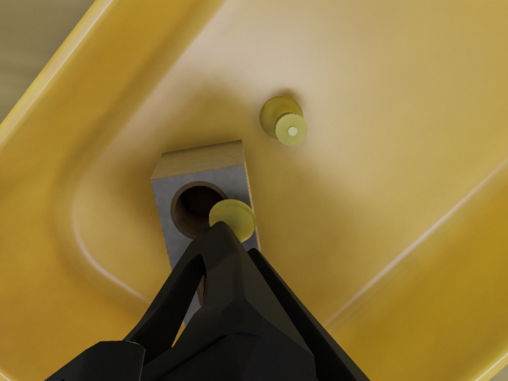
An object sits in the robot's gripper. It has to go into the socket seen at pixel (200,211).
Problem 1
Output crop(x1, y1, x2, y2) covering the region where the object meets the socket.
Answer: crop(110, 150, 290, 330)
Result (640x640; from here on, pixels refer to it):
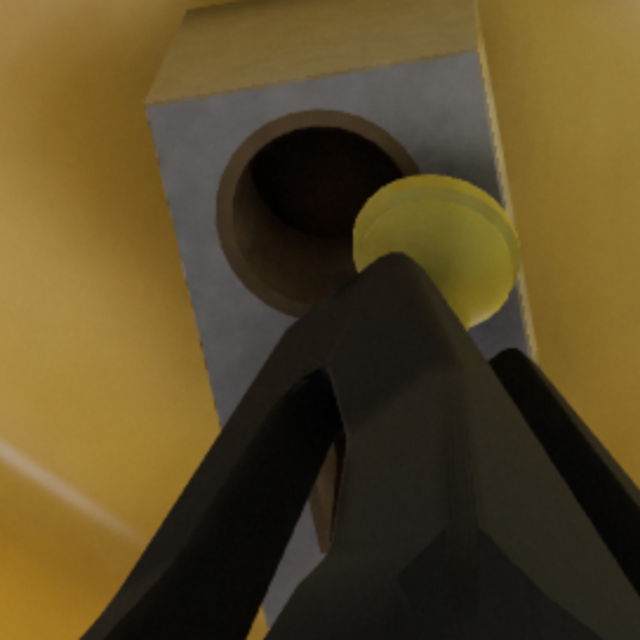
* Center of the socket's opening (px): [323, 217]
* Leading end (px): [437, 242]
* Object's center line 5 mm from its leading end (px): [432, 277]
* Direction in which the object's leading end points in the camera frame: [0.06, -0.61, 0.79]
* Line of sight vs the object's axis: 40.8°
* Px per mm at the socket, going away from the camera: 9.5

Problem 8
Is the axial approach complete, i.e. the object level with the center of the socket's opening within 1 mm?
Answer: No
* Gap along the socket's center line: 8 mm
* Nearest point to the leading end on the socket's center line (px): [319, 246]
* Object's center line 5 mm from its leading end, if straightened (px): [437, 262]
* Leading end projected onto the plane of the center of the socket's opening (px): [436, 214]

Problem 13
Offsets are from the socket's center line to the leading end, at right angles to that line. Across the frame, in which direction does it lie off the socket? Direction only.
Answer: right

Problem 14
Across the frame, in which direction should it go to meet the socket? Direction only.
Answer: left

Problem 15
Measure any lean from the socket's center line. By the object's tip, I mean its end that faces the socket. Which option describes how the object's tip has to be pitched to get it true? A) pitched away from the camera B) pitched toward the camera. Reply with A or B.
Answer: A

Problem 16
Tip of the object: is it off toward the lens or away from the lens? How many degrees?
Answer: Toward the lens, 19.5°

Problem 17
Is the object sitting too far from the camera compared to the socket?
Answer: No

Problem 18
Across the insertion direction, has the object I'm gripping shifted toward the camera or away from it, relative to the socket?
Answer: It has shifted toward the camera.
